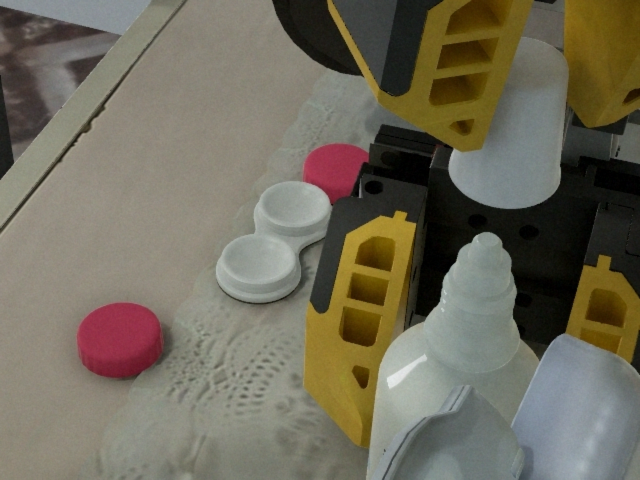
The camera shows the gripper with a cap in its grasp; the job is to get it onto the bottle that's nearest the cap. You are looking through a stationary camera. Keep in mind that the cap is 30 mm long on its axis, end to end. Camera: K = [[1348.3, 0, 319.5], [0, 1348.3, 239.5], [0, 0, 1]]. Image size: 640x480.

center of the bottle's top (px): (488, 239)
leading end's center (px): (504, 173)
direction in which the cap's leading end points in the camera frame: [-0.03, 0.74, 0.67]
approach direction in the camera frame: [-0.03, 0.74, 0.67]
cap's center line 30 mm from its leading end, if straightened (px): (521, 61)
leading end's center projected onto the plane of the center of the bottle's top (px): (492, 247)
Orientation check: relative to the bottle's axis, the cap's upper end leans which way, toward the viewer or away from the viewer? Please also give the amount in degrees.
0 degrees
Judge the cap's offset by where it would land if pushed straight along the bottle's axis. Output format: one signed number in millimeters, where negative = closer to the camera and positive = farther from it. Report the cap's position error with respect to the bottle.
-3
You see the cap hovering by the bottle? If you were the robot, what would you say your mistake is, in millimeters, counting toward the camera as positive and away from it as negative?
+3 mm
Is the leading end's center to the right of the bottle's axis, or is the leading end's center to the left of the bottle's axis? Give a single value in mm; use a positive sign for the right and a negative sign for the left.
1
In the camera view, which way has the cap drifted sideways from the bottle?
To the right
